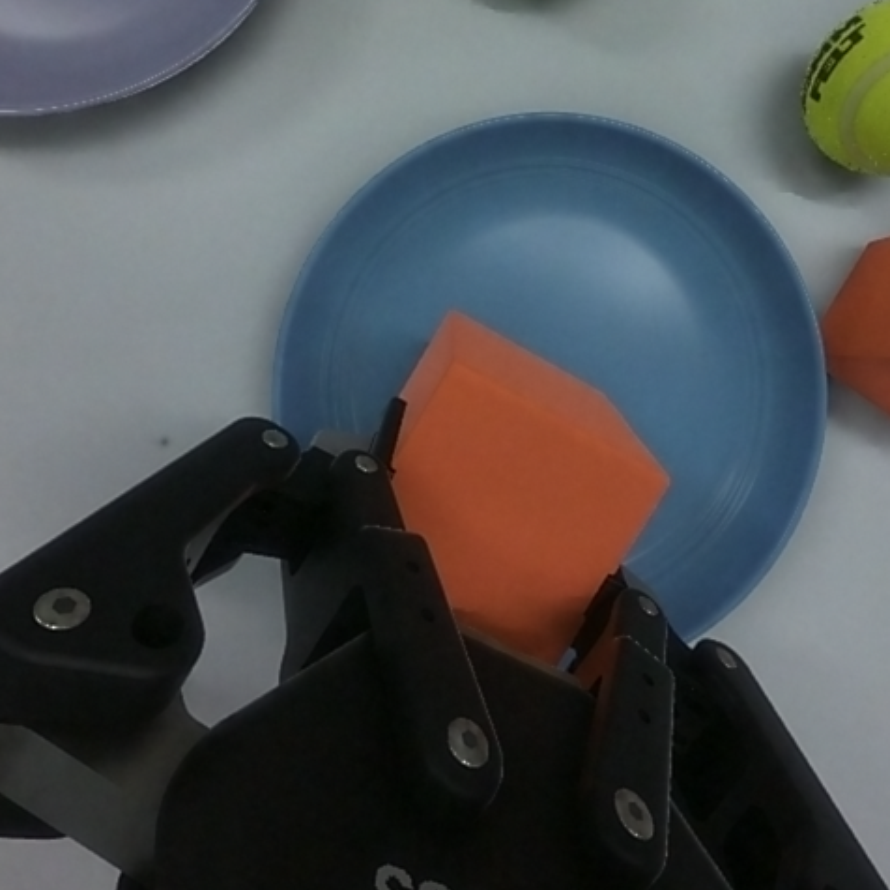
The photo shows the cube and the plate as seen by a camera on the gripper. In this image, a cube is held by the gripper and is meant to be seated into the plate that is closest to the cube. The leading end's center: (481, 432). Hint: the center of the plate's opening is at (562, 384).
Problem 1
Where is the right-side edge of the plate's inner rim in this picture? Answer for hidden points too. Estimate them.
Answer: (821, 382)
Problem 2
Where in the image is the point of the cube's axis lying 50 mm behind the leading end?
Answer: (495, 507)
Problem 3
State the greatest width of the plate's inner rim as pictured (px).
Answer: 555 px
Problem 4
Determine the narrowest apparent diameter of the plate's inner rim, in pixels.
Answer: 539 px
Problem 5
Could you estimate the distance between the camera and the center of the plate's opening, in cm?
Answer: 21.6 cm
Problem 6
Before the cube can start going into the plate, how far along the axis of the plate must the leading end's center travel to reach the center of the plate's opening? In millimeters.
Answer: Hard to tell when looking along the axis: roughly 6 to 29 mm. A side view would settle it.
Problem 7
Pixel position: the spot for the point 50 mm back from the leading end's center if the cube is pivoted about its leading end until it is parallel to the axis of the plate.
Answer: (490, 465)
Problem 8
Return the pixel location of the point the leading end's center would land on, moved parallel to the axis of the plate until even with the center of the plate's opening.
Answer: (480, 426)
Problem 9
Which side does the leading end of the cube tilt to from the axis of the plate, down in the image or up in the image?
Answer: up
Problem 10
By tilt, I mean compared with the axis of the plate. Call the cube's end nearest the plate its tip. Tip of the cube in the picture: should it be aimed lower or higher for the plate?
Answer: lower
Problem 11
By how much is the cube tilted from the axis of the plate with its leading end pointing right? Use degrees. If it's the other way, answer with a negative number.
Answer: -1
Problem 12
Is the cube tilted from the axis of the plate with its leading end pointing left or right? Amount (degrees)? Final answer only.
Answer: left, 1°
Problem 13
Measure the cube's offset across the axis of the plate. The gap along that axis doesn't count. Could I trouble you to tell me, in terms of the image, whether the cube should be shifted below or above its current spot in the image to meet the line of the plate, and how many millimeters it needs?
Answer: Above, 14 mm
